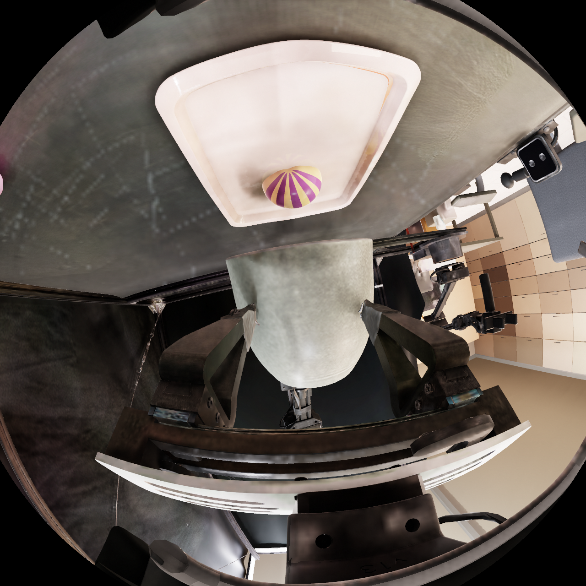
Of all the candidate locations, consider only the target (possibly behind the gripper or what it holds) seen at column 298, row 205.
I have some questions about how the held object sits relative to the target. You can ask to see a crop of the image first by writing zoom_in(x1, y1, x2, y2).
zoom_in(180, 150, 440, 410)
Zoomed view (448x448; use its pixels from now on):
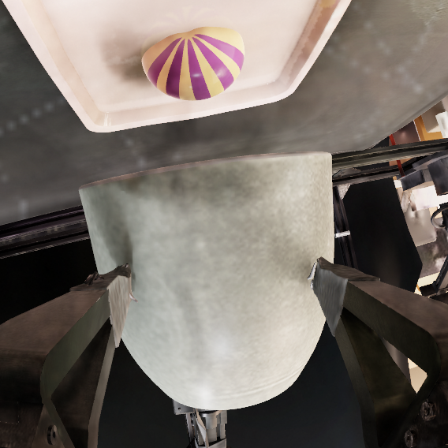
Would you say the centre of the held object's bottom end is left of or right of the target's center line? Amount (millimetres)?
left, 7.8 mm
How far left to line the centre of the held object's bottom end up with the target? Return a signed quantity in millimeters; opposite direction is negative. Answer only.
-7.8
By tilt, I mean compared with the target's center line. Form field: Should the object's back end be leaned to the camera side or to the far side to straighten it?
The back end should be leaned 11.8° to the camera side.
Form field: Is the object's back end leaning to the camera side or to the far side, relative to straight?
The back end leans 11.8° to the far side.
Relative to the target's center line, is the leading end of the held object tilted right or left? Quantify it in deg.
right, 5.6°
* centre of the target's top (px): (204, 95)
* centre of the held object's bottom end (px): (205, 167)
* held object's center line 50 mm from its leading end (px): (218, 265)
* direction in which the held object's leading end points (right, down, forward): [-0.13, -0.98, -0.14]
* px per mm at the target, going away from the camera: 0.8
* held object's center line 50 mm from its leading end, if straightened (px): (227, 266)
